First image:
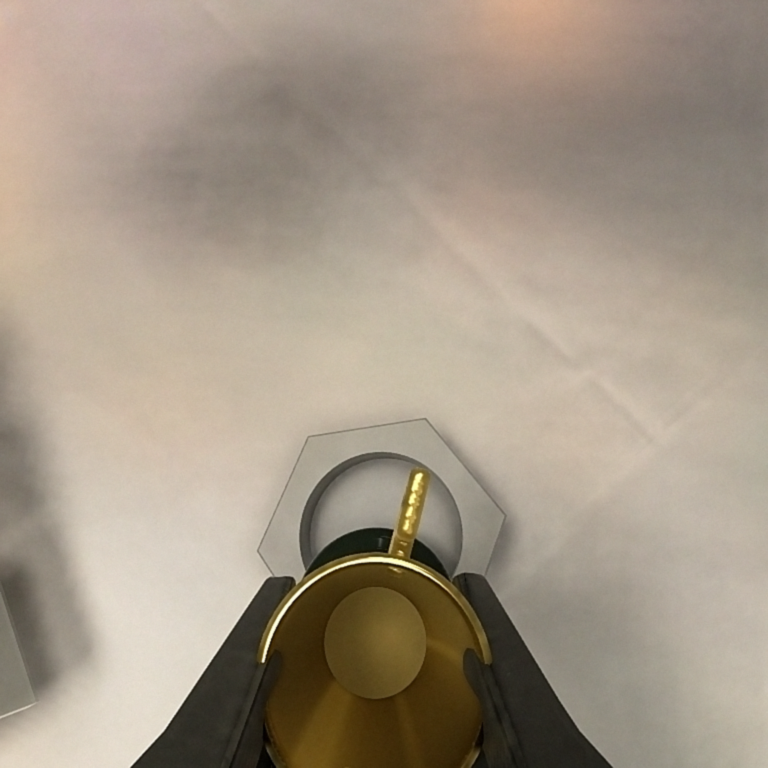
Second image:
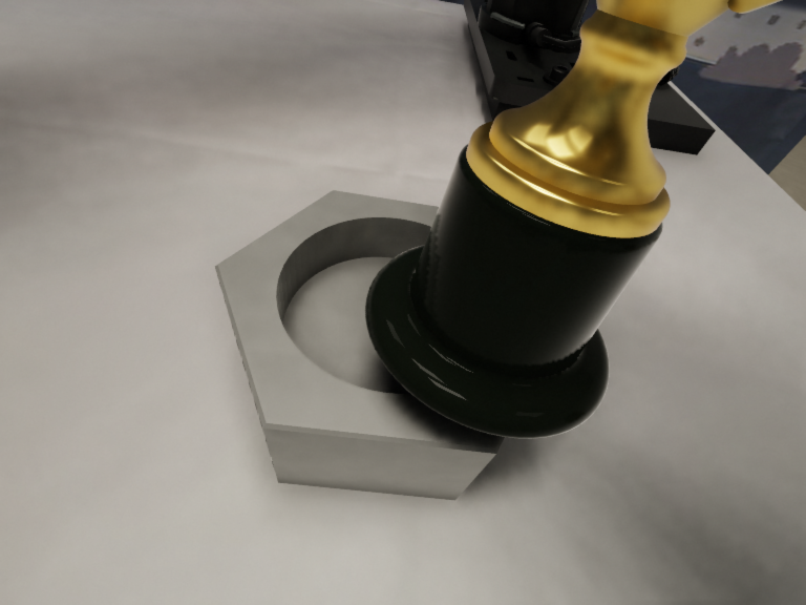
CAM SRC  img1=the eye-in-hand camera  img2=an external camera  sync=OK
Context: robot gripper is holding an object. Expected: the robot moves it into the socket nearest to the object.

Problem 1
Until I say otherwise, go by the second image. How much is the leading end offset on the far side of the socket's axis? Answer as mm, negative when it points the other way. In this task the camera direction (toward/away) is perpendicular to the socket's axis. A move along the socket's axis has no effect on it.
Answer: -9.0

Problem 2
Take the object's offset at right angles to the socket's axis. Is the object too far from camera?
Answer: No

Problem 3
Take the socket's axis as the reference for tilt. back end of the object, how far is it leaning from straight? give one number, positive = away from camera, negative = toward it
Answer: +6.9°

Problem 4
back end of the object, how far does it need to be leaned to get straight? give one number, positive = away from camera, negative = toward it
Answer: -6.9°

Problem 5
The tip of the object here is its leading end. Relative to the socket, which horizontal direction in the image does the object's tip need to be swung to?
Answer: Right

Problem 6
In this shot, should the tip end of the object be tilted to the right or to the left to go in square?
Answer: It should be tilted to the right.
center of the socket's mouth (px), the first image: (379, 533)
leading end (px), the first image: (376, 611)
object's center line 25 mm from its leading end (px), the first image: (375, 620)
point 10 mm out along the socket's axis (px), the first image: (375, 532)
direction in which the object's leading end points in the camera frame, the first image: [-0.01, 0.30, 0.95]
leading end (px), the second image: (486, 325)
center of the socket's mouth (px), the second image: (395, 289)
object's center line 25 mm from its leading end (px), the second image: (541, 216)
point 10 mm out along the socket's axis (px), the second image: (402, 258)
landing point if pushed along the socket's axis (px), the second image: (474, 348)
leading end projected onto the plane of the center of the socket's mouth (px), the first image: (379, 608)
